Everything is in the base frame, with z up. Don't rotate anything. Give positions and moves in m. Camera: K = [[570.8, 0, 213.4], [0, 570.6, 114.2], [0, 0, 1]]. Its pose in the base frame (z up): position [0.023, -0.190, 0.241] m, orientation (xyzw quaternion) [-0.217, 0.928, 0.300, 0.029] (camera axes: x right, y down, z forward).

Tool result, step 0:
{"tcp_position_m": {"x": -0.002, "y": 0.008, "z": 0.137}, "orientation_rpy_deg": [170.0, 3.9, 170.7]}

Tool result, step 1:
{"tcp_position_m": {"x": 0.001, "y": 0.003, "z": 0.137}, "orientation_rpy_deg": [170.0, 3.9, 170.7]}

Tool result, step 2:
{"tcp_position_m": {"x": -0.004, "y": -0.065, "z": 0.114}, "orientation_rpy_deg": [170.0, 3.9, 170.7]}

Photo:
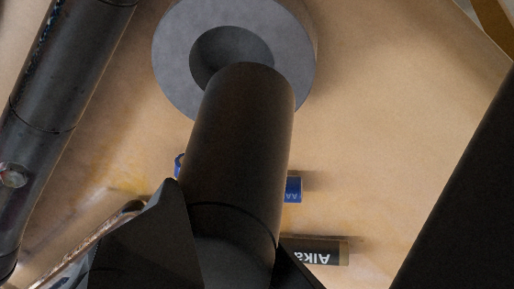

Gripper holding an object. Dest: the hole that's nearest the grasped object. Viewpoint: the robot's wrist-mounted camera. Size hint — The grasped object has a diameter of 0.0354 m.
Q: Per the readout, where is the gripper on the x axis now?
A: -0.004
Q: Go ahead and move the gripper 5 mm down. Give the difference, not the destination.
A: {"x": 0.000, "y": 0.000, "z": -0.005}
